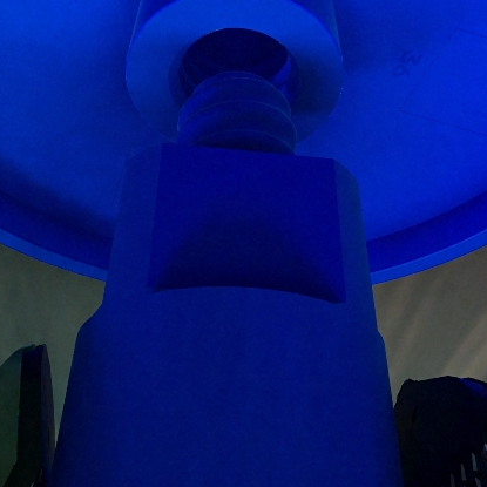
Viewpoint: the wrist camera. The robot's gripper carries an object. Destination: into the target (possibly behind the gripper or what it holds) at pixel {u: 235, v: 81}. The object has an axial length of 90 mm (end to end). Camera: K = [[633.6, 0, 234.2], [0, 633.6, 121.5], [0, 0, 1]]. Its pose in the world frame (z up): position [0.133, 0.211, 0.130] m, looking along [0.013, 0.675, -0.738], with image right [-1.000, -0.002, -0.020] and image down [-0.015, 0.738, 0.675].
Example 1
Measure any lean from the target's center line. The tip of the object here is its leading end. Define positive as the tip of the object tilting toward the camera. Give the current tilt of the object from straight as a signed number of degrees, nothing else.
6.7

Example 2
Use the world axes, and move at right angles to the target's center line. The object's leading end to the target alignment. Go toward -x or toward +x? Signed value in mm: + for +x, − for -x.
0

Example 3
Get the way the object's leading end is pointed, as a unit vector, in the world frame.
[0.00, -0.12, -0.99]
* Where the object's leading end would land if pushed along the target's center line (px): x=237, y=81
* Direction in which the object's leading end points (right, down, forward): [0.02, -0.76, 0.65]
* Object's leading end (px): x=236, y=100

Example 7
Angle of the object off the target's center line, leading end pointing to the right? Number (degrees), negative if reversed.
0.0

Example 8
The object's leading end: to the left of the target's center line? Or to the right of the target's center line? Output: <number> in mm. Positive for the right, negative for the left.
0
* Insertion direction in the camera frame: [0.02, -0.68, 0.74]
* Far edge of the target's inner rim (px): x=233, y=129
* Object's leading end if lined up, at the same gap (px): x=234, y=100

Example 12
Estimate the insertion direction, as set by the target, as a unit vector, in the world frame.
[0.00, 0.00, -1.00]

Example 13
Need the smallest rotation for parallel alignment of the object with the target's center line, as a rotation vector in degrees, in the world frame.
[7, 0, 0]
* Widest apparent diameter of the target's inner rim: 130 px
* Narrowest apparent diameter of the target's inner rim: 101 px
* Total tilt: 6.7°
